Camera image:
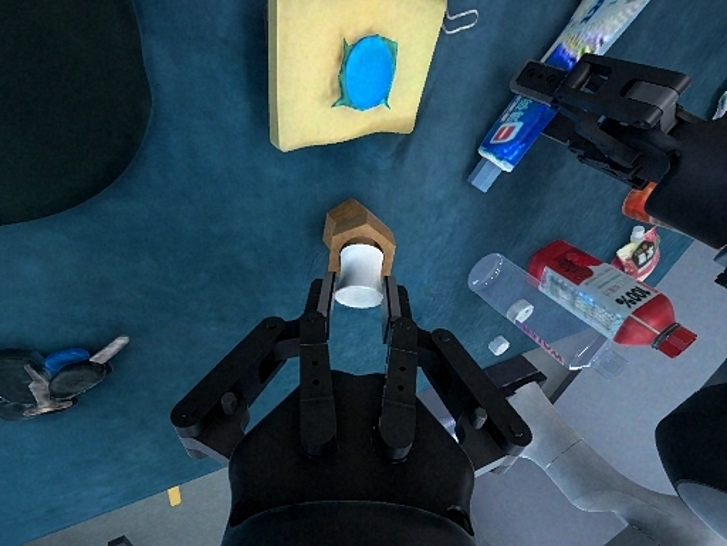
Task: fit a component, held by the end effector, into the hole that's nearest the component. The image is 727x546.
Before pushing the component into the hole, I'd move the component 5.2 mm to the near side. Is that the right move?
Not yet. That move goes the wrong way. Tilt the component's tail end 37 degrees to the near side, pivoting on its leading end. Move the component 5.2 mm to the far side. Then slide it straight in.
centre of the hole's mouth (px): (361, 258)
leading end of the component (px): (361, 256)
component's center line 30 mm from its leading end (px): (359, 297)
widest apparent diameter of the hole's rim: 46 px
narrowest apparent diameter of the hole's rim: 42 px
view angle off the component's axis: 58 degrees
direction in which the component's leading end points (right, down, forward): [0.05, -0.88, 0.48]
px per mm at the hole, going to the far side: 1.3
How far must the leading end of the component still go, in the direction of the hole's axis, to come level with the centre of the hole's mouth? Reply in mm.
Can't tell exactly from this far: about 6 to 29 mm. A closer look would help.
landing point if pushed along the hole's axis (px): (362, 251)
